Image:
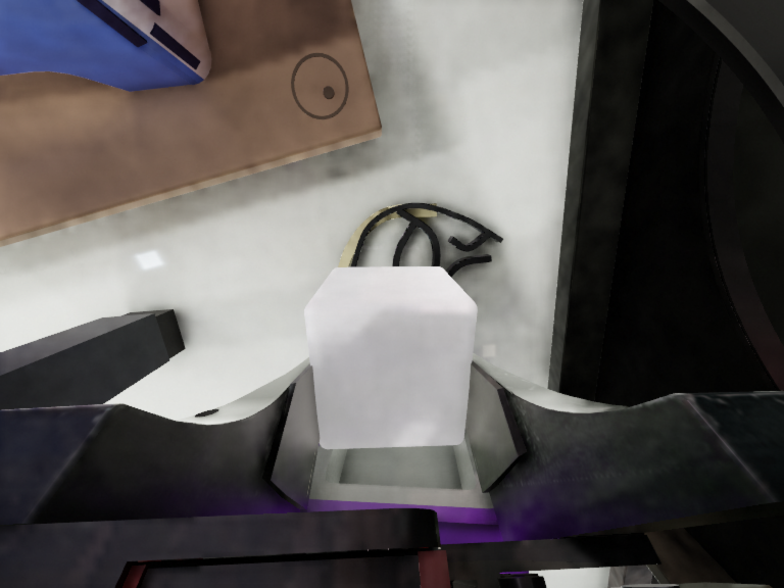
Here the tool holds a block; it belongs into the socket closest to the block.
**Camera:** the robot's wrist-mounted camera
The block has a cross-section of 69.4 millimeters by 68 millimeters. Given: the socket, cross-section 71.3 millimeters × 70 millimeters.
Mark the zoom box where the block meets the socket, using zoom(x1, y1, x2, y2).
zoom(270, 230, 590, 550)
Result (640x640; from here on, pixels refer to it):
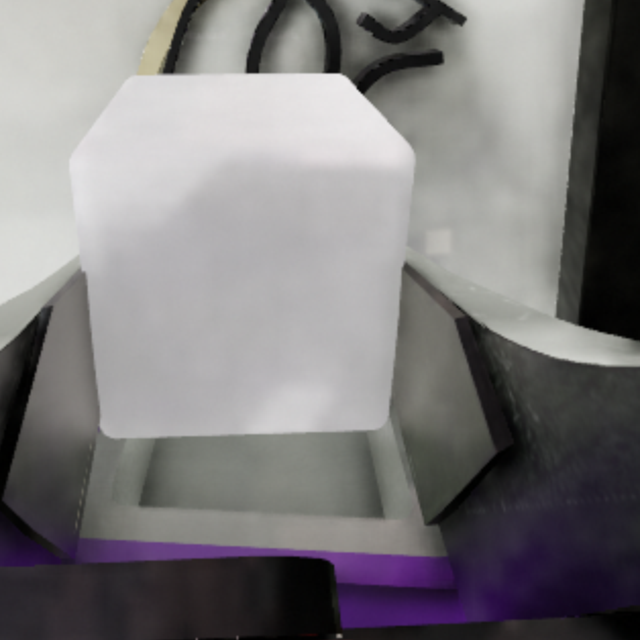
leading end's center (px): [241, 342]
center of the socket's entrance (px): [262, 398]
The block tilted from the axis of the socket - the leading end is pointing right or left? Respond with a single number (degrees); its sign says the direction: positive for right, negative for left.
0
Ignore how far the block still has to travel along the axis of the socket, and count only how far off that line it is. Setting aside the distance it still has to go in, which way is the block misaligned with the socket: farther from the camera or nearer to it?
Farther
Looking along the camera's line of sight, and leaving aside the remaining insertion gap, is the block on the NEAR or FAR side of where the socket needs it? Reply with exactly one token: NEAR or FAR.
FAR
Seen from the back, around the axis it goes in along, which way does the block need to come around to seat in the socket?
Clockwise
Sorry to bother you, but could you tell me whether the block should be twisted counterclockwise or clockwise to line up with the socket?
Clockwise
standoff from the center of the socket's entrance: 14.5 mm
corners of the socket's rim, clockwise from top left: [163, 321], [365, 328], [417, 520], [105, 504]
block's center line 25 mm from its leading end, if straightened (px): [241, 266]
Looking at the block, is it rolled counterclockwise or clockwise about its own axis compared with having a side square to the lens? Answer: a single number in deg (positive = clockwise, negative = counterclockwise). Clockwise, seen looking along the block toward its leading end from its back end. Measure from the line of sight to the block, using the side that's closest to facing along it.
-1
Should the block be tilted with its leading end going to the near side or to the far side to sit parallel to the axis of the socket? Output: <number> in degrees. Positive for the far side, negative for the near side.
-3
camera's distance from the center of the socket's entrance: 17.6 cm
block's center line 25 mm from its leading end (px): [240, 269]
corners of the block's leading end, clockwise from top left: [142, 280], [333, 276], [385, 434], [102, 443]
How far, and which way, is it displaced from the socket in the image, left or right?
6.2 mm left
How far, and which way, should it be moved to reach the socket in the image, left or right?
6.2 mm right
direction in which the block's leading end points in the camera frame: [0.00, 0.95, 0.32]
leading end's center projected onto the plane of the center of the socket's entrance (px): [241, 384]
